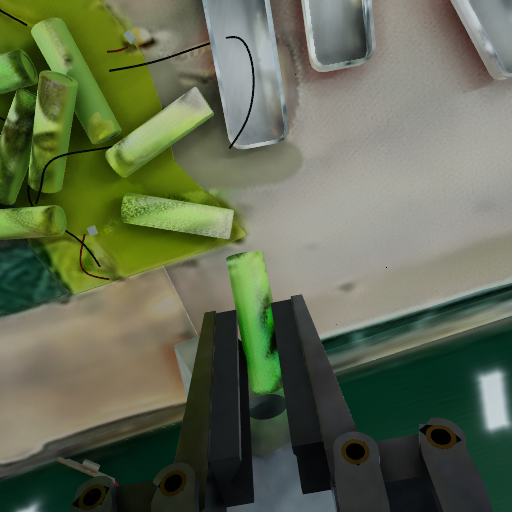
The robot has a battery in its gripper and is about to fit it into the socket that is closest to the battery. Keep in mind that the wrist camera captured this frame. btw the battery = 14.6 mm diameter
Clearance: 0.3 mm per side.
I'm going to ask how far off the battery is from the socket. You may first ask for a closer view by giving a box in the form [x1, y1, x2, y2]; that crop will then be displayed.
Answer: [200, 220, 410, 430]
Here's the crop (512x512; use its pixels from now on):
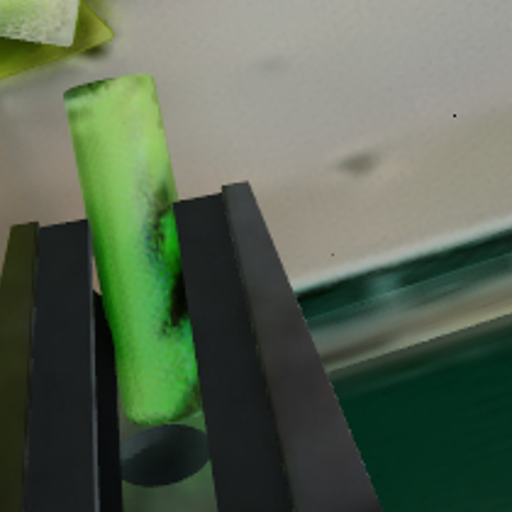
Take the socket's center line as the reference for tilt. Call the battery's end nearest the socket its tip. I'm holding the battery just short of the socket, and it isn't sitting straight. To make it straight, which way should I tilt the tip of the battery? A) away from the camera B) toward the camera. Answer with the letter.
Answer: A
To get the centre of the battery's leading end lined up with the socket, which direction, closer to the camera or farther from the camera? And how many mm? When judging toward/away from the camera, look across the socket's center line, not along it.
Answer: 4.2 mm closer
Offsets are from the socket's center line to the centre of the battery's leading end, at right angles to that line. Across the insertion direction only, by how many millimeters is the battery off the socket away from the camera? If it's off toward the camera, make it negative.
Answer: +4.2 mm
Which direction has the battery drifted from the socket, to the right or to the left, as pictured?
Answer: It has drifted to the right.
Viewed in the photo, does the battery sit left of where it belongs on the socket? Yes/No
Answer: No
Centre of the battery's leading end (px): [172, 412]
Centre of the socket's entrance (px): [162, 454]
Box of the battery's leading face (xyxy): [125, 398, 219, 427]
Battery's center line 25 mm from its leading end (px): [140, 251]
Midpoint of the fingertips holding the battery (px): [142, 267]
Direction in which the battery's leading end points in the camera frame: [0.19, 0.98, -0.07]
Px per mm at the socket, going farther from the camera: 3.9
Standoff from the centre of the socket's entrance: 4.0 mm
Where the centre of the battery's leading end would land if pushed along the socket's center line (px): [176, 434]
